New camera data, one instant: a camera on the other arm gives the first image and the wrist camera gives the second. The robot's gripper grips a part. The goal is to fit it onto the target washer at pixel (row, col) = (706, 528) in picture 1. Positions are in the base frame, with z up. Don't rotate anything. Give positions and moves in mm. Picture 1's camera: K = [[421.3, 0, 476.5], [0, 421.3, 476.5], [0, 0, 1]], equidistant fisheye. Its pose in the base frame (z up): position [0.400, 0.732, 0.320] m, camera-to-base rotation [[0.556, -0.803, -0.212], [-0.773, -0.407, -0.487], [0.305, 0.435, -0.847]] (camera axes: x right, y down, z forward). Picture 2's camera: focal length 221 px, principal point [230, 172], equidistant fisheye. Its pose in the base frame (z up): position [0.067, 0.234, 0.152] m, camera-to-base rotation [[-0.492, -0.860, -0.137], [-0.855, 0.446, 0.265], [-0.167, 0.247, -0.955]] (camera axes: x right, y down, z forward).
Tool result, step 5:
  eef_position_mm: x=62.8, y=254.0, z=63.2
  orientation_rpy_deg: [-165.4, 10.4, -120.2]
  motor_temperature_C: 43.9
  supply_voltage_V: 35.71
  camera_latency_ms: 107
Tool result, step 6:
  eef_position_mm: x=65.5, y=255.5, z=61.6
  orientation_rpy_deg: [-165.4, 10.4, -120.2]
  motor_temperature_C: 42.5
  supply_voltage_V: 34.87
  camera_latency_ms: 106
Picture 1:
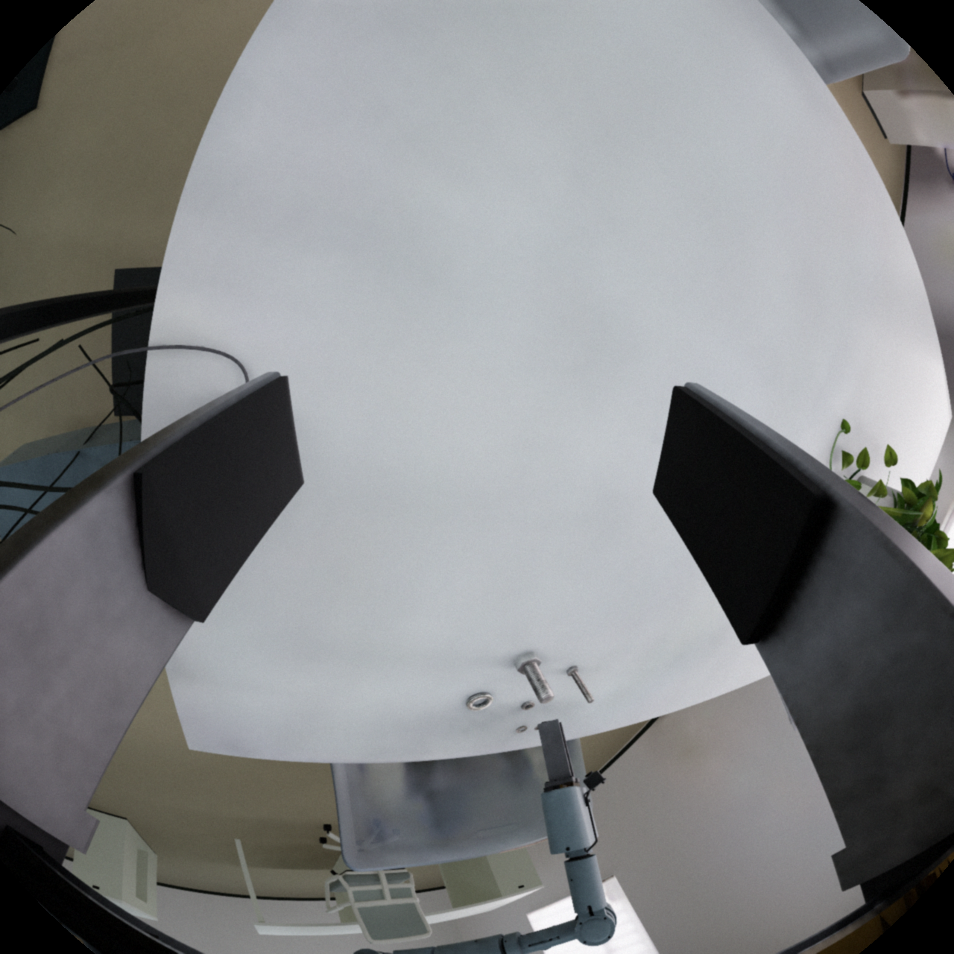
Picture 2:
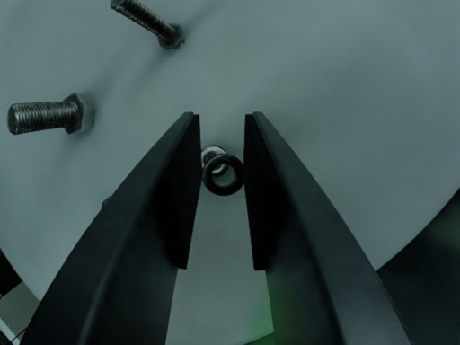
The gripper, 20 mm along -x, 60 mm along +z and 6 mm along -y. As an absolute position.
x=45.5, y=249.5, z=121.6
